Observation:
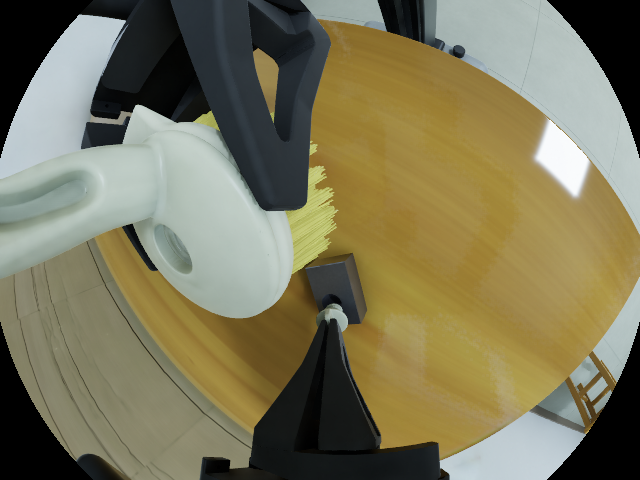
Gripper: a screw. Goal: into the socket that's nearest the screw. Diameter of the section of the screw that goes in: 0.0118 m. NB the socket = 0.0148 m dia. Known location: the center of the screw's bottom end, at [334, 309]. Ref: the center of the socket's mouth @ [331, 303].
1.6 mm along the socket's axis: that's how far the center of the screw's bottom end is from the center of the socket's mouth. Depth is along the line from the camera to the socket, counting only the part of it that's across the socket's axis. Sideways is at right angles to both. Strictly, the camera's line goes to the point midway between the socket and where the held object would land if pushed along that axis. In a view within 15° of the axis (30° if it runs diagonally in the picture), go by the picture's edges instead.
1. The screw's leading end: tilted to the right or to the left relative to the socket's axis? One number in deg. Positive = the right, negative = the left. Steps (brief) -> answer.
Leading end at [334, 309]
10 mm back along its center line: [332, 317]
If it were straight, that would be at [329, 316]
The difference has a component of 3.5 px to the right
At about 1.53 px/mm, that's 3.5 / 1.53 = 2.3 mm
Its rear end leans asin(2.3 / 10) = 13° that way, so its leading end points to the left
Final answer: -13
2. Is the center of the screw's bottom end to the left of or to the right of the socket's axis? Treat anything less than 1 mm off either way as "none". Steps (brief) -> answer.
Leading end at [334, 309], socket at [331, 303]
Gap along the axis ≈ 1.6 mm
Pushed straight in, it lands at [335, 308]
Its miss has a component of 5.5 px to the right
Scale that way ≈ 1.44 px/mm
Offset = 5.5 / 1.44 = 3.8 mm
Final answer: right
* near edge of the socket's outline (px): [336, 296]
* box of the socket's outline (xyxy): [321, 294, 341, 312]
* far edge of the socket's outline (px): [326, 310]
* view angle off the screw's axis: 33°
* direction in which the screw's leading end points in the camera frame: [0.14, -0.26, 0.96]
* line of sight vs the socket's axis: 35°
